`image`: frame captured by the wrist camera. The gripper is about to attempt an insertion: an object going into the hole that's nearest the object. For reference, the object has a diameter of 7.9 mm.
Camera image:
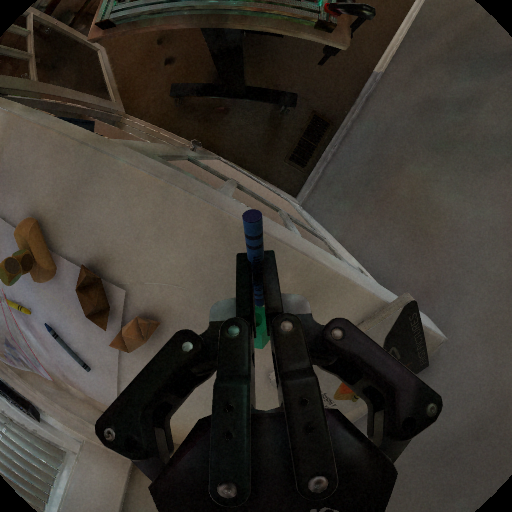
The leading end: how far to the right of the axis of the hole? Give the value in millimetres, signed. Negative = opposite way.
5
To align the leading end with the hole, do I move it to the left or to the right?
Left
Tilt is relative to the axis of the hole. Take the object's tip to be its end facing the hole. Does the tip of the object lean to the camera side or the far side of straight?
It leans to the camera side, by 2°.
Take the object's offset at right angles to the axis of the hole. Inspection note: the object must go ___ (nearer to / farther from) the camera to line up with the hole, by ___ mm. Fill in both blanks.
Nearer to, 8 mm
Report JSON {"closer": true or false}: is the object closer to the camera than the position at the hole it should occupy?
{"closer": false}
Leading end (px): (260, 307)
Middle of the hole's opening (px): (254, 319)
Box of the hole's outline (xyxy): [246, 312, 262, 327]
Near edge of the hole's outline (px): (255, 327)
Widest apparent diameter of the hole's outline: 16 px
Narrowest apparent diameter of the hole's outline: 15 px
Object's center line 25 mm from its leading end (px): (258, 290)
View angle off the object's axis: 24 deg
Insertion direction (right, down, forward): [0.04, 0.58, 0.82]
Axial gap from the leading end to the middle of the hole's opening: 2 mm
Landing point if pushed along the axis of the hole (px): (260, 308)
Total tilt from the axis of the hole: 2 deg
